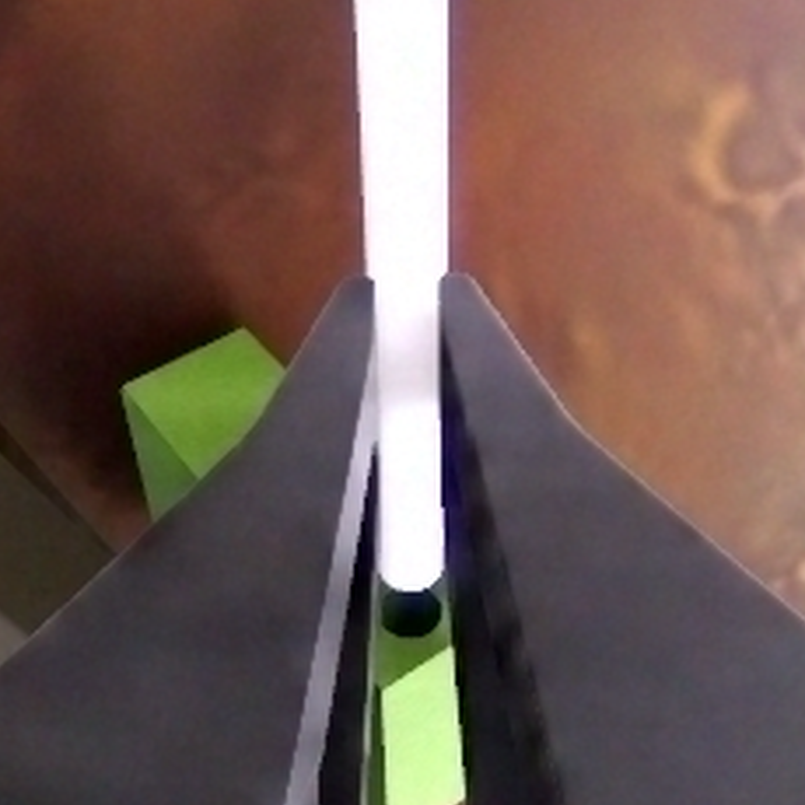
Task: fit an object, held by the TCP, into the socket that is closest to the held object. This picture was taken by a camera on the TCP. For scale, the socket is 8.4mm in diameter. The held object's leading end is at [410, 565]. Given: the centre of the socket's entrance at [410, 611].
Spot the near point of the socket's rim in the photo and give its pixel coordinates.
[410, 638]
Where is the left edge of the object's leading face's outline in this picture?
[379, 566]
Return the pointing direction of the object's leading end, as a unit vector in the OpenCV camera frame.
[0.04, 0.86, 0.51]
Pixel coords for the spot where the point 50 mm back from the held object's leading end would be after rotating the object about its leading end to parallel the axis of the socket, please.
[406, 249]
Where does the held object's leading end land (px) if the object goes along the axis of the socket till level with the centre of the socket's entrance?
[411, 631]
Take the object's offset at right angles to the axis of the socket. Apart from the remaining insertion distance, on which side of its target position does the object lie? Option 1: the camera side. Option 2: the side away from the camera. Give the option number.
1
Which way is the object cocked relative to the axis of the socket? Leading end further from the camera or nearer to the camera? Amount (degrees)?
nearer, 1°
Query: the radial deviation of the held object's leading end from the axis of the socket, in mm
3.1 mm
